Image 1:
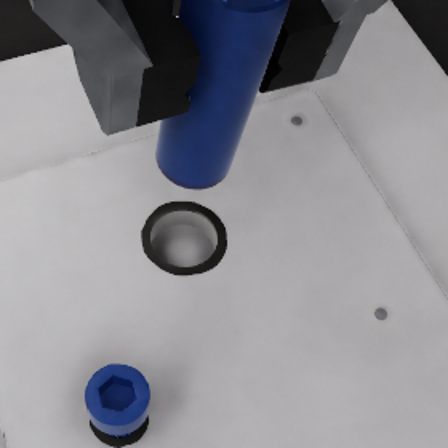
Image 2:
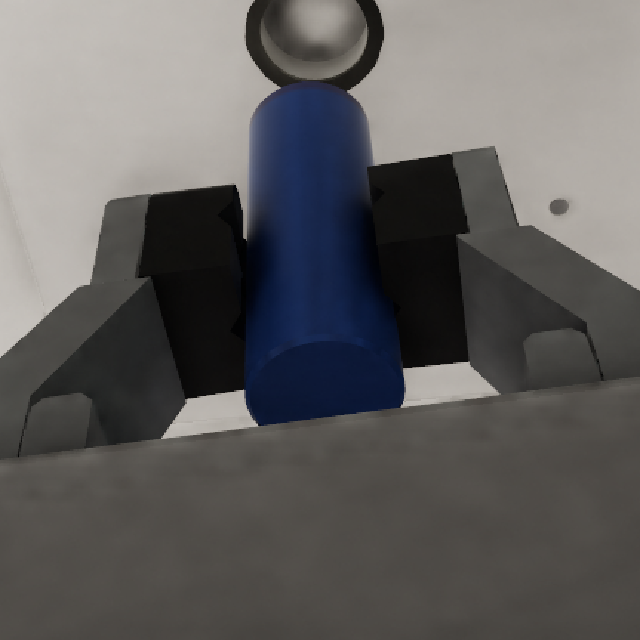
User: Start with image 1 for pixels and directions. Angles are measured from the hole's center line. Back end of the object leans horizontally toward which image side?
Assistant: Right

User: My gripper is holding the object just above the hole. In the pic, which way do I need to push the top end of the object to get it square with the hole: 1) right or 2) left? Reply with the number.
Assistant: 2

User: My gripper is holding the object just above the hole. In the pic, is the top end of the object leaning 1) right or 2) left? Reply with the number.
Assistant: 1

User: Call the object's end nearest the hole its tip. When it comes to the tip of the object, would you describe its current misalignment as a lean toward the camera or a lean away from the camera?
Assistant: Away
